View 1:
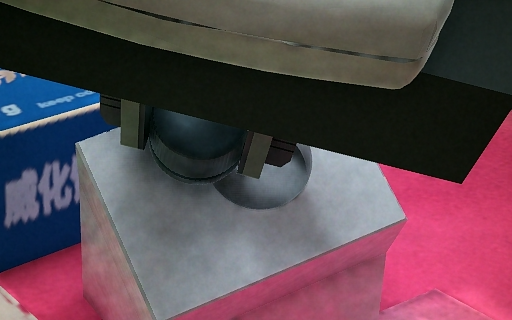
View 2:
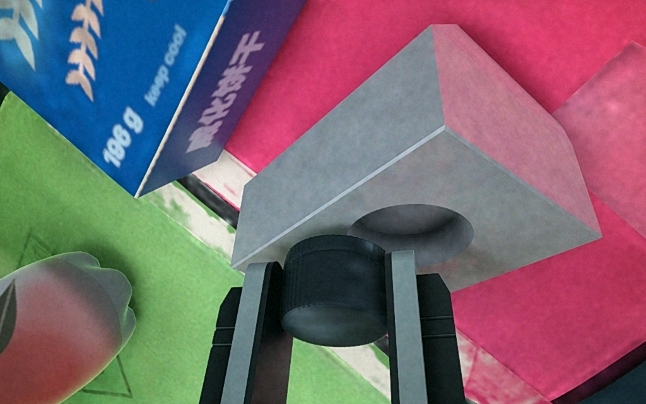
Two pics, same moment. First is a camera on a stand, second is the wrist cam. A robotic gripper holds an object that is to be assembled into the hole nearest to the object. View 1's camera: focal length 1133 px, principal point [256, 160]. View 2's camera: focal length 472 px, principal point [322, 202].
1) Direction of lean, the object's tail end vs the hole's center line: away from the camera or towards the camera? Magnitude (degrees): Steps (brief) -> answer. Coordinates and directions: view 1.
If it were straight, the object would be seen about 24° from end-on
It's seen about 27° from end-on
Its tail end leans 27 - 24 = 3° away from the camera, so its leading end points towards the camera
So: 3° away
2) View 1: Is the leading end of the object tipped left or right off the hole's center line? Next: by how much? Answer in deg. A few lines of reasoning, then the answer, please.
Leading end at [197, 141]
10 mm back along its center line: [199, 126]
If it were straight, that would be at [199, 127]
The difference has a component of 0.3 px right
At about 3.51 px/mm, that's 0.3 / 3.51 = 0.1 mm
Its tail end leans asin(0.1 / 10) = 1° that way, so its leading end points left
So: 1° left
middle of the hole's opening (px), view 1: [258, 158]
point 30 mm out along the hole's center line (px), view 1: [270, 115]
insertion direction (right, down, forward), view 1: [-0.10, 0.39, 0.92]
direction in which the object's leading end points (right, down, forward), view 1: [-0.12, 0.43, 0.89]
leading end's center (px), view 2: [338, 262]
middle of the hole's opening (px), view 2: [409, 239]
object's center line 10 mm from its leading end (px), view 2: [337, 297]
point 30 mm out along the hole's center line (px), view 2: [417, 357]
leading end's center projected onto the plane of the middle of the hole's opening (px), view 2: [338, 247]
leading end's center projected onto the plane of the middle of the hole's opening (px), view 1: [196, 147]
